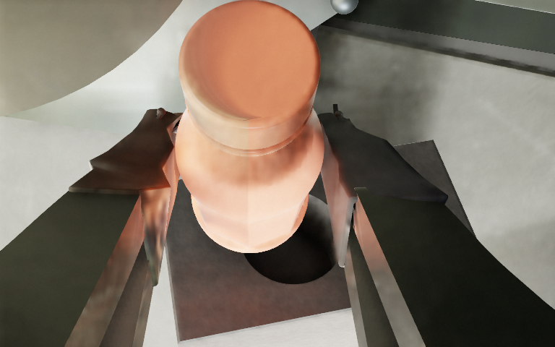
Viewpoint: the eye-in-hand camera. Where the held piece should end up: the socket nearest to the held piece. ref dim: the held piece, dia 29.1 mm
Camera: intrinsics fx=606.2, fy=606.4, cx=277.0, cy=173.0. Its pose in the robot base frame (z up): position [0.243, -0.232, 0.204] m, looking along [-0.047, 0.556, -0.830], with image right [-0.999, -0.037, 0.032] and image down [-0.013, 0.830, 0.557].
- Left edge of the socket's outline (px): (239, 231)
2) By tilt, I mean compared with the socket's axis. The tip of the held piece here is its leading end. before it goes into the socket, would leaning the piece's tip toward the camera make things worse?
no
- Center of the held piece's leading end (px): (250, 197)
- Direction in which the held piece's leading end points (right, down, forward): [-0.04, 0.28, 0.96]
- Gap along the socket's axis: 22.9 mm
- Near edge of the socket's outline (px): (288, 284)
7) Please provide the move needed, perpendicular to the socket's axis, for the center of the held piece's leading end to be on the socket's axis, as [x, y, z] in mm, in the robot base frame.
[-12.2, -0.4, -1.0]
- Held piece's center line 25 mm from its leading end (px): (249, 169)
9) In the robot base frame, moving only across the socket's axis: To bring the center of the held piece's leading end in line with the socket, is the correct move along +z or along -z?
-z
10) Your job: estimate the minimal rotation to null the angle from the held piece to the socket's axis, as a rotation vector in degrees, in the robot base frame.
[17, 0, -1]
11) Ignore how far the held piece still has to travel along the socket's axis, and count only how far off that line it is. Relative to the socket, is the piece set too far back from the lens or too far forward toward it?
Too far forward toward the lens, 2.0 mm.
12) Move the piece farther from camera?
Yes
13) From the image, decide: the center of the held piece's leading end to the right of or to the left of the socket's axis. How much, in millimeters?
Left, 12.0 mm
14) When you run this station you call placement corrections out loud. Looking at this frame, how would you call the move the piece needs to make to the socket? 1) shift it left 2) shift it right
2
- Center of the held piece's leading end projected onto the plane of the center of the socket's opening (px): (249, 238)
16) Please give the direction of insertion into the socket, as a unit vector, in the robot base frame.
[0.00, 0.92, -0.39]
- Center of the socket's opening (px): (291, 235)
